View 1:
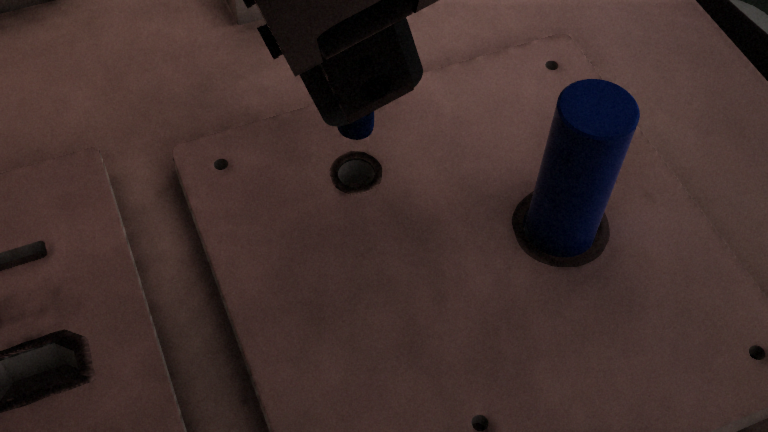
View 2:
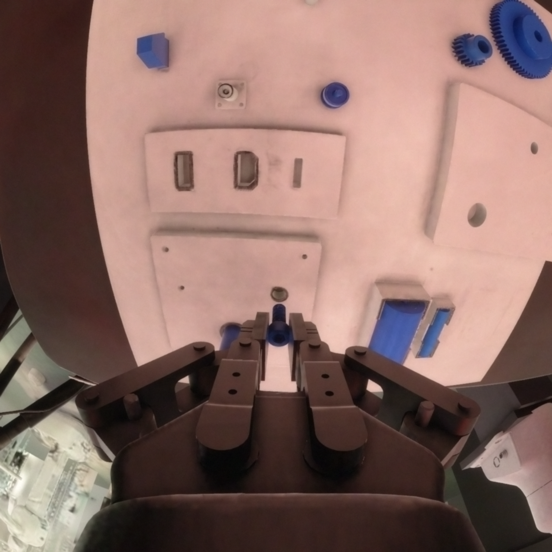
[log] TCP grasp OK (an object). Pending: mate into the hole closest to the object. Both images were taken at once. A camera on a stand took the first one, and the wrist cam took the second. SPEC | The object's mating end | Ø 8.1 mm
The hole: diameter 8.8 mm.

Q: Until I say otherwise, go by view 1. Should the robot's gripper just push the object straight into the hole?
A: Yes. It's lined up and straight, so guide it straight in.
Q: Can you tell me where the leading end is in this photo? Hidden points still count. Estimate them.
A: [355, 127]
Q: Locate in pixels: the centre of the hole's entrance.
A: [356, 172]
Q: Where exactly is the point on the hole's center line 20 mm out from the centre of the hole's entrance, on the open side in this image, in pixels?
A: [356, 116]
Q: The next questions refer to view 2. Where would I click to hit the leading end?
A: [279, 308]
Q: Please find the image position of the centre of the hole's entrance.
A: [279, 294]
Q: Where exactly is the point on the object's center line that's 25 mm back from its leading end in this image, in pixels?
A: [278, 335]
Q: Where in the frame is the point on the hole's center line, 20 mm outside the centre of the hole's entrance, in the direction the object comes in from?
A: [278, 312]
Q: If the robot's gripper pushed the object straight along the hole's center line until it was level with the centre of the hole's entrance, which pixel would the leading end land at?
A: [279, 294]
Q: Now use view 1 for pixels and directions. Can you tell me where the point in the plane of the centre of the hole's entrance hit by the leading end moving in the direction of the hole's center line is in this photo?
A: [355, 171]
